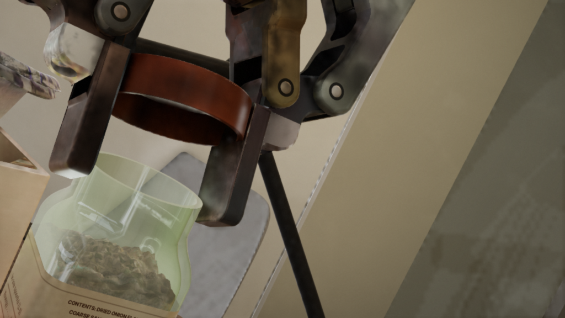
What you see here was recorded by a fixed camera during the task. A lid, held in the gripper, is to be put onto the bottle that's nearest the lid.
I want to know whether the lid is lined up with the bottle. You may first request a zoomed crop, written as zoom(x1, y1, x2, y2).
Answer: zoom(0, 0, 290, 290)
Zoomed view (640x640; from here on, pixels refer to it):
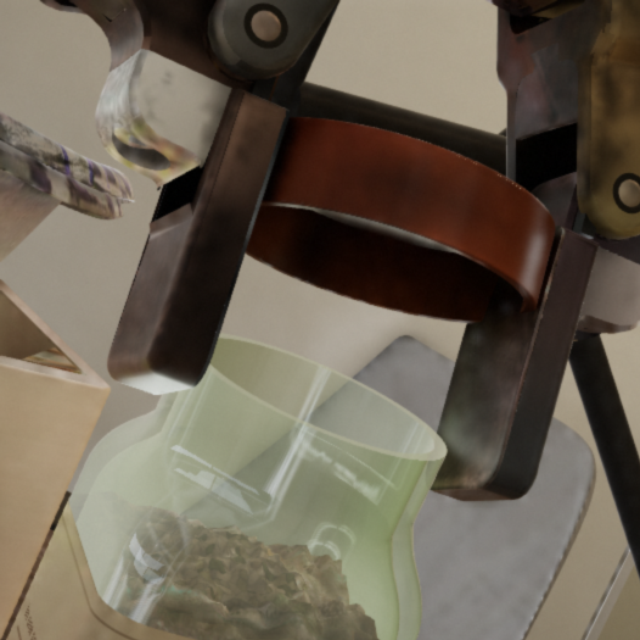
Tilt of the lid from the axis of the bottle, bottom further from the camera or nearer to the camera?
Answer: Nearer
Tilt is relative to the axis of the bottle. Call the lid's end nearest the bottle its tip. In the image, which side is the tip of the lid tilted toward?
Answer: Right
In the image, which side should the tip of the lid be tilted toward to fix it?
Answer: Left
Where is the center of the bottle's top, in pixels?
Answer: [318, 394]
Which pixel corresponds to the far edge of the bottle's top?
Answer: [331, 368]
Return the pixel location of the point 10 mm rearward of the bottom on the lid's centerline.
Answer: [393, 198]
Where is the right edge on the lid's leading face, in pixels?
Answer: [532, 315]
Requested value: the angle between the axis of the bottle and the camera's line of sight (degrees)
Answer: 77
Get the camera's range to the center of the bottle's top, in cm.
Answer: 25.9 cm
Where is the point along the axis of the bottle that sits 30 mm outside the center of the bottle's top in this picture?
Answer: [409, 196]
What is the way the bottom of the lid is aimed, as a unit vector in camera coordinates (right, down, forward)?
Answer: [-0.24, 0.94, -0.24]
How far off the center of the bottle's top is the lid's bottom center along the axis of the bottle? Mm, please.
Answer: 19 mm
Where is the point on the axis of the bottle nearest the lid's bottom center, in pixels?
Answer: [376, 268]
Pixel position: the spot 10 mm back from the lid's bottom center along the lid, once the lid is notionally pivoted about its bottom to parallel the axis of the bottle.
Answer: [404, 200]
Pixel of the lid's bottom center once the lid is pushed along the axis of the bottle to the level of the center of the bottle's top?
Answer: [316, 392]
